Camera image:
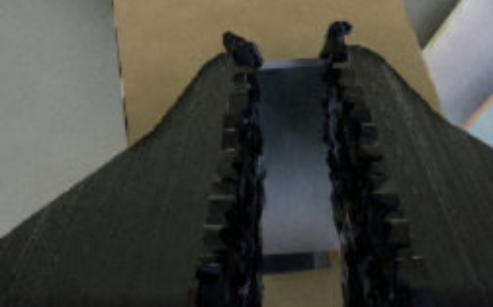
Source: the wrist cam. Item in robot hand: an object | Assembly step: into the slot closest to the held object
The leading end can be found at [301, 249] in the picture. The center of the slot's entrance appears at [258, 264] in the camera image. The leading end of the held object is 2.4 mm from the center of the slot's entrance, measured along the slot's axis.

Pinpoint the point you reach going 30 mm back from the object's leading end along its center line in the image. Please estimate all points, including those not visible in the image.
[292, 70]
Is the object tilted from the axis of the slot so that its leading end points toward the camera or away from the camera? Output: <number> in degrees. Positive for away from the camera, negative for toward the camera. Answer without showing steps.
7
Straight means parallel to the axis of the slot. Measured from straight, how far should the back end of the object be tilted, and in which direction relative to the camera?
7°, away from the camera
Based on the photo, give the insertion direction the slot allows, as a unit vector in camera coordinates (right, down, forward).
[0.09, 0.83, 0.54]
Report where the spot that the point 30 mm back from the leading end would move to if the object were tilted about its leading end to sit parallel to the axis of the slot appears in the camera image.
[290, 50]
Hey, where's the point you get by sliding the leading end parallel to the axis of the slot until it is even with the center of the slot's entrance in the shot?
[301, 263]
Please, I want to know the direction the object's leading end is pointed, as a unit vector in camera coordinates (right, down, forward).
[0.10, 0.76, 0.64]
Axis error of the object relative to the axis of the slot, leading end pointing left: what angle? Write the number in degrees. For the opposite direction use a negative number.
0
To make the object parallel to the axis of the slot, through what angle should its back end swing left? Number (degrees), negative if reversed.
0
